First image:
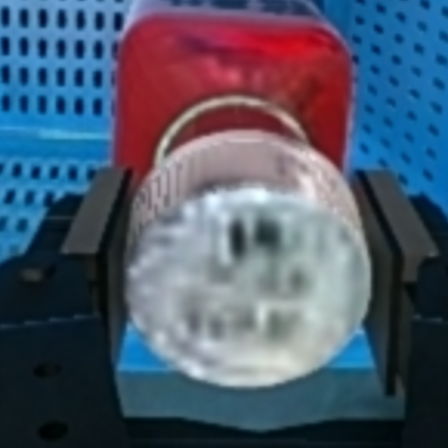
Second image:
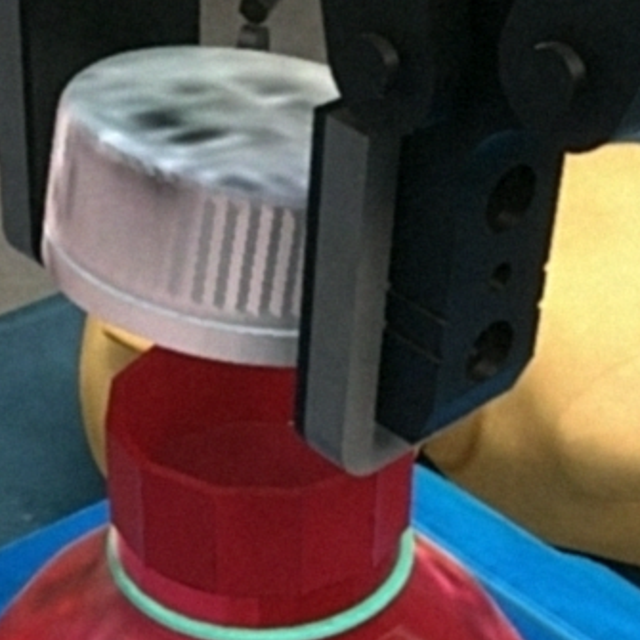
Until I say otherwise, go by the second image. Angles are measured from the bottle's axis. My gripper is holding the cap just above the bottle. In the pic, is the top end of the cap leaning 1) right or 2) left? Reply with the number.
1

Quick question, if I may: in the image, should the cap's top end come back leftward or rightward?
It should come back 8.1° leftward.

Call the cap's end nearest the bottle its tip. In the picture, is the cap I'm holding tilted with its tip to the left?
Yes

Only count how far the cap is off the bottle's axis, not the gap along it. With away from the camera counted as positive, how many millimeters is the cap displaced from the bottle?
-2.8 mm

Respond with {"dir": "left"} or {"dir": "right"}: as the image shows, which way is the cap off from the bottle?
{"dir": "left"}

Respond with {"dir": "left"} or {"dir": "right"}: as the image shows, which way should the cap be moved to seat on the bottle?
{"dir": "right"}

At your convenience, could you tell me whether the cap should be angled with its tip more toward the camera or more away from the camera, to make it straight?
Away
